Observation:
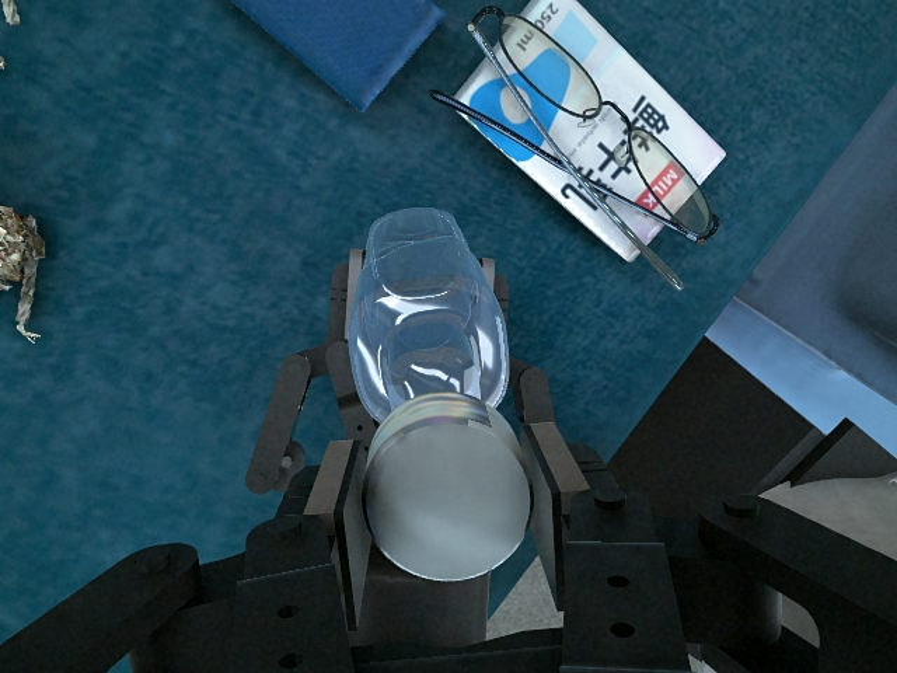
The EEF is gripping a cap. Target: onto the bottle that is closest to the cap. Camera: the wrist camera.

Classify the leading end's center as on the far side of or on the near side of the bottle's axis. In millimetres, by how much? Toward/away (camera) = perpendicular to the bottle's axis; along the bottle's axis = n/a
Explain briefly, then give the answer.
Leading end at x=445, y=466, bottle at x=434, y=392
Gap along the axis ≈ 44.4 mm
Pushed straight on, it lands at x=434, y=386
Its miss has a component of 5.8 px to the near side
Scale that way ≈ 3.35 px/mm
Offset = 5.8 / 3.35 = 1.7 mm
=> Near side, 1.7 mm
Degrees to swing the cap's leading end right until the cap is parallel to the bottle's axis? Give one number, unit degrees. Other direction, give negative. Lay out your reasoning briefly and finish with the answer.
Leading end at x=445, y=466
10 mm back along its center line: x=447, y=486
If it were straight, that would be at x=448, y=491
The difference has a component of 0.6 px left
At about 4.9 px/mm, that's 0.6 / 4.9 = 0.1 mm
Its back end leans asin(0.1 / 10) = 1° that way, so its leading end points right
=> -1
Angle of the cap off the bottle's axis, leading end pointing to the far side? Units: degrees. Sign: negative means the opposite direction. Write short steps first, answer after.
If it were straight, the cap would be seen about 29° from end-on
It's seen about 23° from end-on
Its back end leans 29 - 23 = 6° to the near side, so its leading end points to the far side
=> 6
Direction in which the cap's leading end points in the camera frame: [-0.04, -0.22, 0.97]
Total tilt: 7°
